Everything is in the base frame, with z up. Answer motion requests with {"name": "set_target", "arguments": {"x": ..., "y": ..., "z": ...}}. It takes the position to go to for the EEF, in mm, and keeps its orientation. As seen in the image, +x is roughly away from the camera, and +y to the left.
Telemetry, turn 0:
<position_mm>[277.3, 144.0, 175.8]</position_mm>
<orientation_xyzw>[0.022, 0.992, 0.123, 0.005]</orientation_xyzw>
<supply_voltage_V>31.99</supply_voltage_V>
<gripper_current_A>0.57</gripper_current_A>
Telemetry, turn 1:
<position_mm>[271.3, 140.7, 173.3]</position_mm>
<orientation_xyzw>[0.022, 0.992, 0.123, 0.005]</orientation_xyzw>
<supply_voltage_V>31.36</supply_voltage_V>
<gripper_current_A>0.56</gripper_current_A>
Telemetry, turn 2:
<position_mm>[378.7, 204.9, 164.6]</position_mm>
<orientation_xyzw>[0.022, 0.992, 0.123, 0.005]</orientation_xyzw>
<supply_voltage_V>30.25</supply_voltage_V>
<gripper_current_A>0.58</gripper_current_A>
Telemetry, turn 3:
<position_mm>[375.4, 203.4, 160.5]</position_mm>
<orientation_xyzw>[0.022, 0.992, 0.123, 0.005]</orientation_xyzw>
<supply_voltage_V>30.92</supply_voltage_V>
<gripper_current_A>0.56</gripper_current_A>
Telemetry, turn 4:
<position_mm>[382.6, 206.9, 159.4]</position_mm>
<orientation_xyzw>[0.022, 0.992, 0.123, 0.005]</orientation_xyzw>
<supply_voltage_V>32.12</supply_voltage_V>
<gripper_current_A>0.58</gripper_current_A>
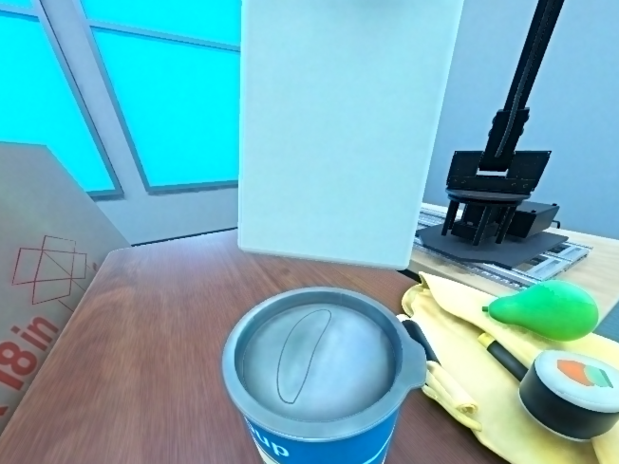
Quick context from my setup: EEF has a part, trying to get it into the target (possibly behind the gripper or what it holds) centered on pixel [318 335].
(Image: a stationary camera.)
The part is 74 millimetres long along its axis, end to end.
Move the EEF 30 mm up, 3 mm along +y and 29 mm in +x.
{"name": "set_target", "arguments": {"x": 411.6, "y": 209.9, "z": 189.4}}
